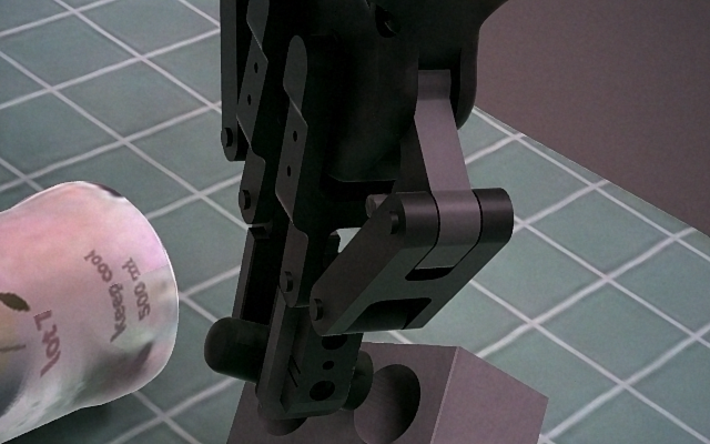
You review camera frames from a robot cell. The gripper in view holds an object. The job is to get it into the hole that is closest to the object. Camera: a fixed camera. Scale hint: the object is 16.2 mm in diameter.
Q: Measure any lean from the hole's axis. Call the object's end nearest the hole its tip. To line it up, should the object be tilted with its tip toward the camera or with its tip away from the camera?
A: Tilt it 6° with its tip away from the camera.
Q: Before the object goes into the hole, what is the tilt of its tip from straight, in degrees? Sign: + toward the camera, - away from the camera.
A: +6°
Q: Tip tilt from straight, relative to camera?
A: 6° toward the camera.
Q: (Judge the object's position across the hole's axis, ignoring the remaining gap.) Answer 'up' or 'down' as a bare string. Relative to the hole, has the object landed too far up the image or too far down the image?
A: up
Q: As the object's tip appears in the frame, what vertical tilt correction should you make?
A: Tip tilted down
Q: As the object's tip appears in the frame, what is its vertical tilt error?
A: Tip tilted up
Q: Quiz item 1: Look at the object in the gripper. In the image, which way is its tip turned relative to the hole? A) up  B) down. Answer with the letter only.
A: A
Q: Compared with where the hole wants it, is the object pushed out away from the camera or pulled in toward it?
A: Pushed out
